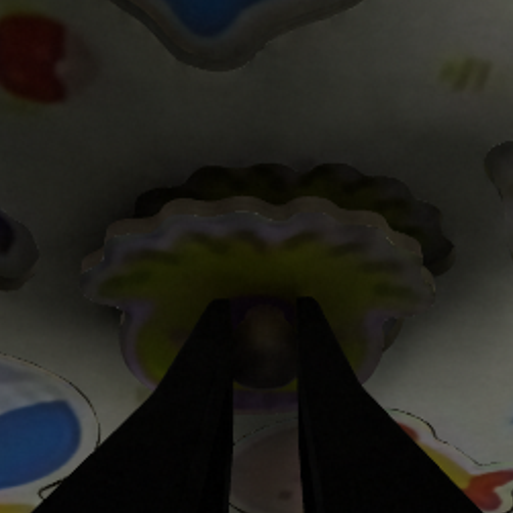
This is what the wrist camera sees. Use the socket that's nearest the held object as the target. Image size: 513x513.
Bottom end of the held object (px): (259, 301)
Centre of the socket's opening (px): (282, 275)
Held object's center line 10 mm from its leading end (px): (259, 347)
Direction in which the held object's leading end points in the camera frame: [-0.09, -0.72, 0.69]
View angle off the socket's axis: 45.0°
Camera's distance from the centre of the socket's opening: 19.1 cm
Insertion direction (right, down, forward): [-0.10, -0.67, 0.74]
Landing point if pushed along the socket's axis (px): (259, 273)
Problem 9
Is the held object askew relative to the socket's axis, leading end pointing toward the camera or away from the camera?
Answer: Toward
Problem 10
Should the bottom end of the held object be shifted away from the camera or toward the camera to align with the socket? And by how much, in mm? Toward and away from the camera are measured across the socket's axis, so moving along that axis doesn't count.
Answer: 0.5 mm away
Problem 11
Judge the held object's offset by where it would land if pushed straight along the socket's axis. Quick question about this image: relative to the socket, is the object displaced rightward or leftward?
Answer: It's displaced leftward.
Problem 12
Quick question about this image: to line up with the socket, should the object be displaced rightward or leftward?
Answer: It should be displaced rightward.
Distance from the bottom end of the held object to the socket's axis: 4.1 mm
